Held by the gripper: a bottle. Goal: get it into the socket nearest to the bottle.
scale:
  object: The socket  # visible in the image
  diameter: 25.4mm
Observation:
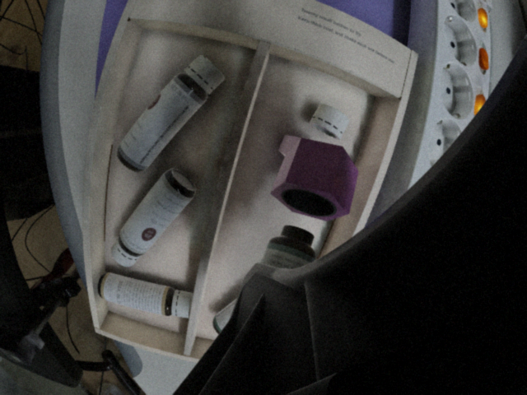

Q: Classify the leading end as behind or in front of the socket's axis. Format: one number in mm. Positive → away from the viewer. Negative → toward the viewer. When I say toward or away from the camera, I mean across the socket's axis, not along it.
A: 6
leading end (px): (298, 232)
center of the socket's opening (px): (308, 203)
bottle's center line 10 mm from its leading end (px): (291, 251)
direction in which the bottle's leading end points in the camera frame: [0.36, -0.87, 0.34]
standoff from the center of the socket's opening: 13 mm
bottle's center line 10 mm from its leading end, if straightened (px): (292, 251)
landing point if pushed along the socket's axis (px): (306, 207)
